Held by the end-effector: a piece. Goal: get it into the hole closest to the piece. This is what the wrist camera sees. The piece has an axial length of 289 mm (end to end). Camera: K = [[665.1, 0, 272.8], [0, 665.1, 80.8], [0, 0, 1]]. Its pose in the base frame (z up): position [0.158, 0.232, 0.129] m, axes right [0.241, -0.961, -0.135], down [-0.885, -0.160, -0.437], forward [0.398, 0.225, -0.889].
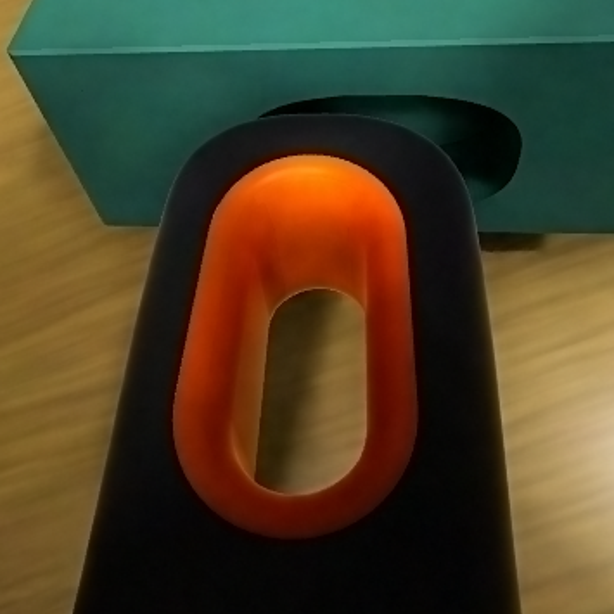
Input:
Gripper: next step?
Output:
Shift the piece 7.7 mm right and 4.7 mm farther from the camera. Then slide it straight in.
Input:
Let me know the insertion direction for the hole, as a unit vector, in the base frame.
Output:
[0.94, 0.18, -0.30]
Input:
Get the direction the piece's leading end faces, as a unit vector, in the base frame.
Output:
[0.93, 0.18, -0.31]
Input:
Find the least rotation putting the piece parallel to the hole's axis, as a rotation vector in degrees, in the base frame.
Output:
[0, 0, 0]
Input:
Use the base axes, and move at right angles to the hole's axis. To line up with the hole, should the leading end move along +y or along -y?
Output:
-y
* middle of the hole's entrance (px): (378, 157)
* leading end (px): (322, 146)
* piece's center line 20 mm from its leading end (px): (314, 284)
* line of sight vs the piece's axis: 52 degrees
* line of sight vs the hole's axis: 53 degrees
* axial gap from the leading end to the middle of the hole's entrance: 1.8 mm
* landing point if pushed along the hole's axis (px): (322, 135)
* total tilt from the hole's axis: 0 degrees
